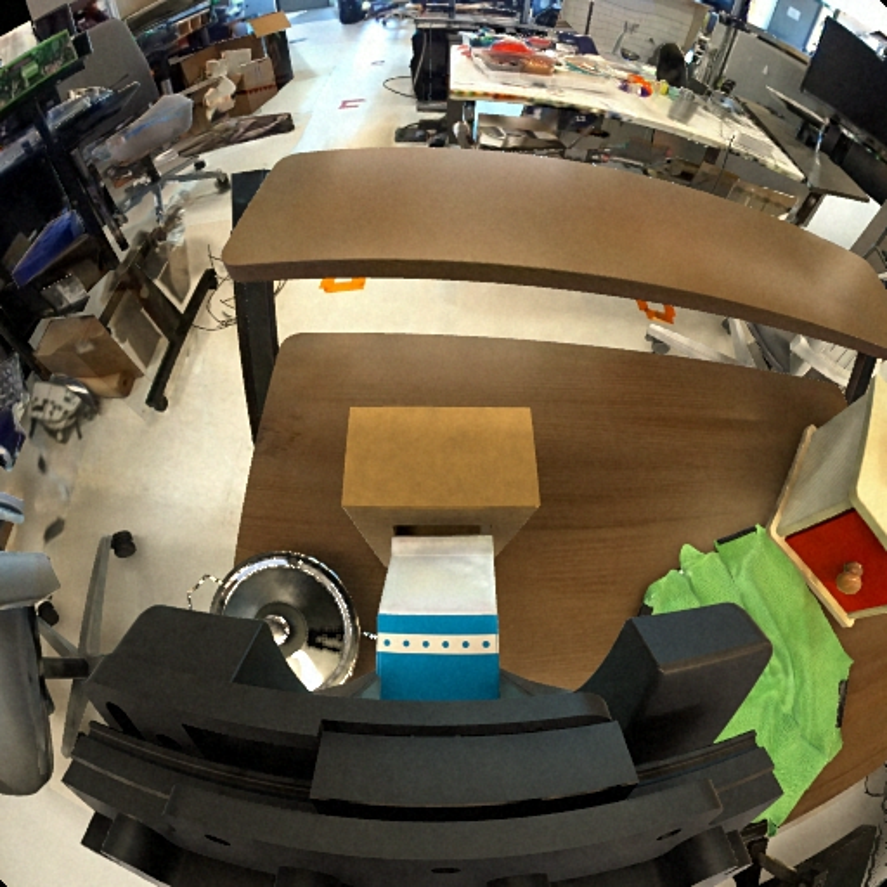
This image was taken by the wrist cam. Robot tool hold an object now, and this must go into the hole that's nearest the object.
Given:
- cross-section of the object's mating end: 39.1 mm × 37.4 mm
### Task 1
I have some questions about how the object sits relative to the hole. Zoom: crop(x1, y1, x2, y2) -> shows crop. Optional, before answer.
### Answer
crop(310, 400, 630, 720)
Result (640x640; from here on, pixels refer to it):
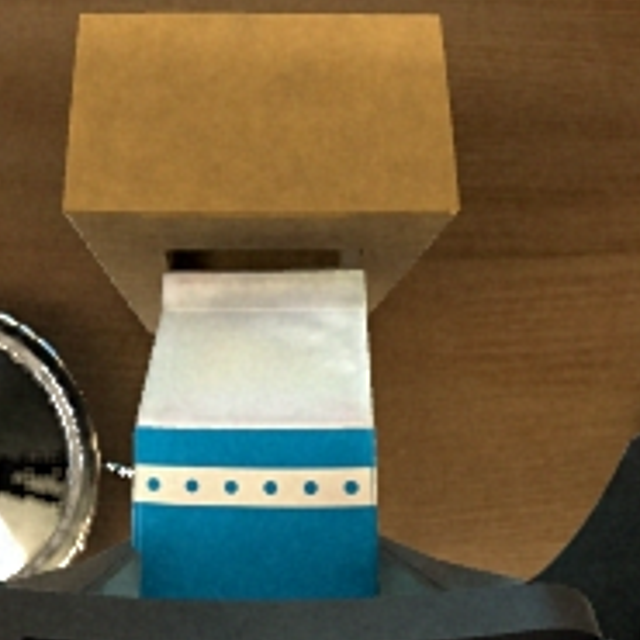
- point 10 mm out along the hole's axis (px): (260, 315)

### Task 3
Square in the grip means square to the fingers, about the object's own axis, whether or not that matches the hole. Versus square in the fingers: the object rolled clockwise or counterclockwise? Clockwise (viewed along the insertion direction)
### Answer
counterclockwise
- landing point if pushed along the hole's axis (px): (262, 242)
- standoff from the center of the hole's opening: 5.2 mm
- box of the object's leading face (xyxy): [163, 264, 362, 273]

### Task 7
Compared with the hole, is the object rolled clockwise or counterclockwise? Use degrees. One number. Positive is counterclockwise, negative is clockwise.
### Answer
+8

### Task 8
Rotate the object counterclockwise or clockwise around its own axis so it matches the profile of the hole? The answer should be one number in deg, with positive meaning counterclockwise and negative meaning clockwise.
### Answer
-8
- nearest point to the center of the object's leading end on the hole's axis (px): (260, 294)
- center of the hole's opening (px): (260, 270)

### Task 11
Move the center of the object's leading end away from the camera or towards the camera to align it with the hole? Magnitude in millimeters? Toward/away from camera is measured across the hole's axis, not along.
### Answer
Can't tell exactly from this view: somewhere between 18.0 mm away and 34.0 mm away. A closer look or another angle would help.
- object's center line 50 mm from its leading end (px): (264, 537)
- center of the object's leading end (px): (262, 269)
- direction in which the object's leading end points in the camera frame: [-0.01, -0.91, 0.41]
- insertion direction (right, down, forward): [-0.01, -0.91, 0.41]

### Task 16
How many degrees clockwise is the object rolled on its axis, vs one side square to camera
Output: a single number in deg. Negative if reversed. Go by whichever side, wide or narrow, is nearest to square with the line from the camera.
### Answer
-7
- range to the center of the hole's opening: 18.7 cm
